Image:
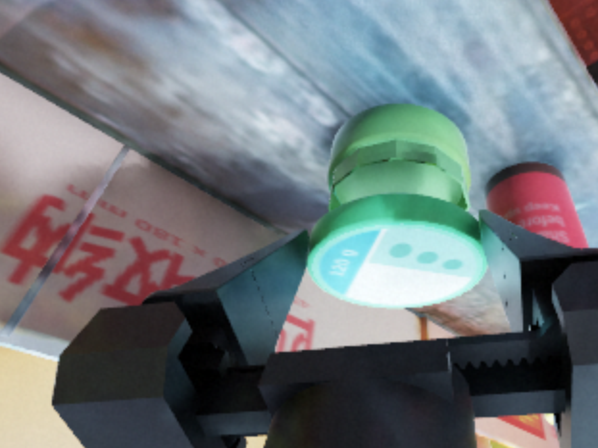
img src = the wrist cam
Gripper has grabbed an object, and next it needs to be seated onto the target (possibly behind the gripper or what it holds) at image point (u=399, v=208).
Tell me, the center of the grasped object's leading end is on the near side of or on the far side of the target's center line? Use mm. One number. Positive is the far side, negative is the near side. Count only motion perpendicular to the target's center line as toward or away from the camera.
-8.2
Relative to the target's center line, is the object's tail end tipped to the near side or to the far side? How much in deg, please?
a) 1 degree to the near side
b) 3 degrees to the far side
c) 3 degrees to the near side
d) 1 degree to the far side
b
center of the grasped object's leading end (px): (397, 243)
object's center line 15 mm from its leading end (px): (397, 270)
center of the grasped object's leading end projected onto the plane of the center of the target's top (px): (398, 198)
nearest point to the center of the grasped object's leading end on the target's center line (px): (398, 252)
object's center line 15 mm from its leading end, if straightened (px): (397, 269)
